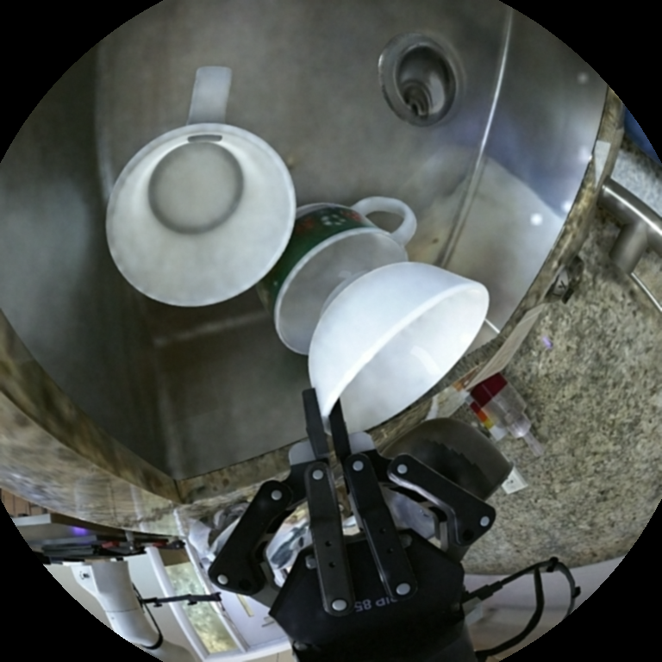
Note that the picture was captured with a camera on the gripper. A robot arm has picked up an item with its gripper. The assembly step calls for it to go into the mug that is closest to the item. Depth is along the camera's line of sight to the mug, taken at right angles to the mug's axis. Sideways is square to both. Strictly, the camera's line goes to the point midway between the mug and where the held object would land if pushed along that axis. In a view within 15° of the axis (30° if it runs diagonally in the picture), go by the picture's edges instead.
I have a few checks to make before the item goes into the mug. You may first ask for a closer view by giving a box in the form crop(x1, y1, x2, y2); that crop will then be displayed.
crop(200, 130, 500, 430)
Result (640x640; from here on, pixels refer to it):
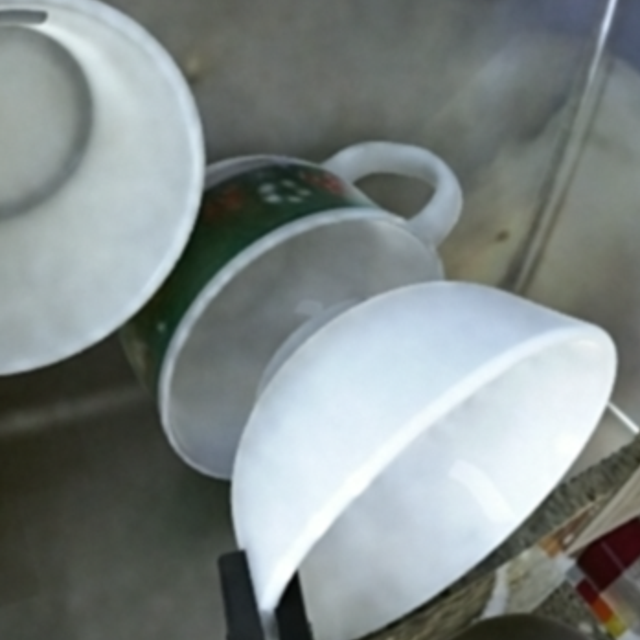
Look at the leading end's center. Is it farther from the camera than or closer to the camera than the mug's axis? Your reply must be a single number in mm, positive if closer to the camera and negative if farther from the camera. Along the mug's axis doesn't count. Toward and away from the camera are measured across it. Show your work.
Leading end at (336, 376), mug at (320, 365)
Gap along the axis ≈ 12.4 mm
Pushed straight in, it lands at (317, 354)
Its miss has a component of 10.5 px closer to the camera
Scale that way ≈ 1.74 px/mm
Offset = 10.5 / 1.74 = 6.0 mm
=> 6.0
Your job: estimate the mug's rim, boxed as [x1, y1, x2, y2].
[170, 220, 442, 477]
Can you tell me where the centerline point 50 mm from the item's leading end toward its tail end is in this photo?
(430, 481)
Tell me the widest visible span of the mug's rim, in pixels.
316 px
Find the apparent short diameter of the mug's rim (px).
201 px
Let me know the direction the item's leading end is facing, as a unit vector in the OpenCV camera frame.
[-0.49, -0.65, 0.58]
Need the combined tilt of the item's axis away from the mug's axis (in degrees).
1°
